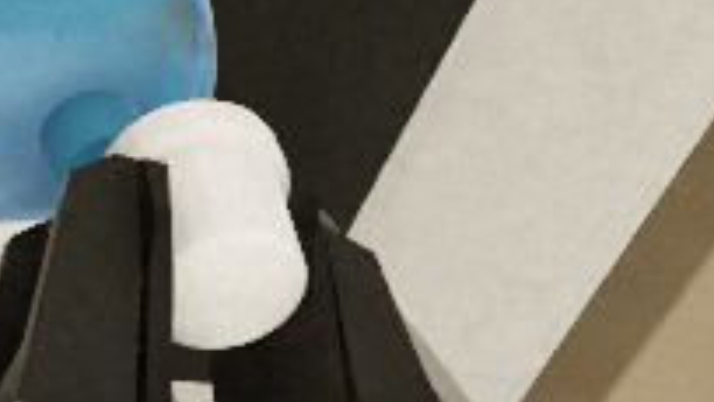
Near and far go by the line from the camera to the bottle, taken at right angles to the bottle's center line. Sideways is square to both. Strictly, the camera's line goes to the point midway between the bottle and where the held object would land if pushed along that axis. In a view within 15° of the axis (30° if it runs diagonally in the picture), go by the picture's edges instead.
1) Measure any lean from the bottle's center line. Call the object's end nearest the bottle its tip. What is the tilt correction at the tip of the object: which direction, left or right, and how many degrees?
Left, 9°

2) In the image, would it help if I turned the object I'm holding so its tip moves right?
No

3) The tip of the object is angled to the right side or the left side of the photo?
It is angled to the right side.

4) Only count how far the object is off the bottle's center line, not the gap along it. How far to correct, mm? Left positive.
9 mm

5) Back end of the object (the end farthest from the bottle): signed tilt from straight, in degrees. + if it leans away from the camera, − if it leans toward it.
2°

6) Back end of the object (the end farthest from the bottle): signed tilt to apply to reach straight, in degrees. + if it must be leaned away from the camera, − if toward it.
-2°
